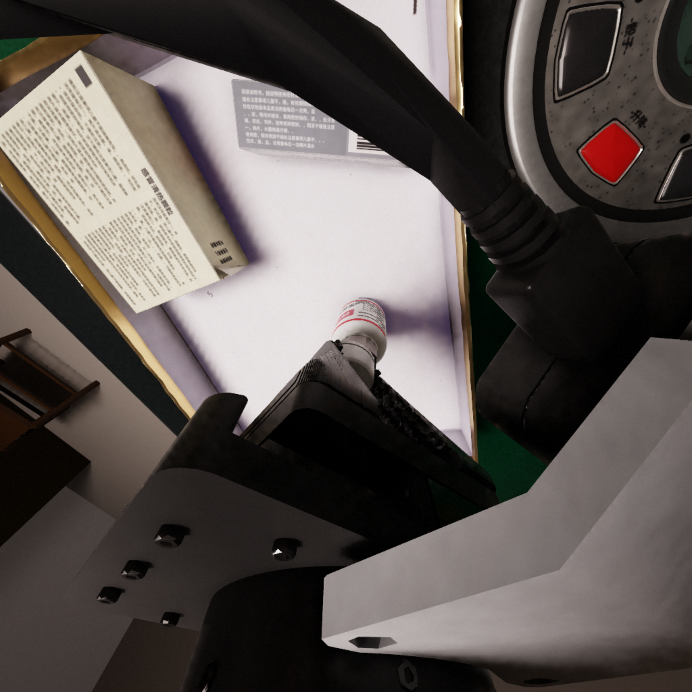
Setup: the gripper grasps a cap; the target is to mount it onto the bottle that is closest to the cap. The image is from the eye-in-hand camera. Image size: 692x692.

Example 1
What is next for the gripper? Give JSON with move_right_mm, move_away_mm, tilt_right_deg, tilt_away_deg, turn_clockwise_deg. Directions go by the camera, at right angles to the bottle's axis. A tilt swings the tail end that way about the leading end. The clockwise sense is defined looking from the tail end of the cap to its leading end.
{"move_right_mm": 5.0, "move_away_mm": 1.9, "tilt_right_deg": -2, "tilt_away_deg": -5, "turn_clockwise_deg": 0}
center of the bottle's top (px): (356, 362)
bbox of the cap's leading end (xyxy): [321, 339, 374, 381]
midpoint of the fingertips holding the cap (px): (345, 364)
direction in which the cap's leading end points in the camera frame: [0.08, -0.58, 0.81]
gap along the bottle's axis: 3.3 mm
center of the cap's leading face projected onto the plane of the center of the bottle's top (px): (348, 358)
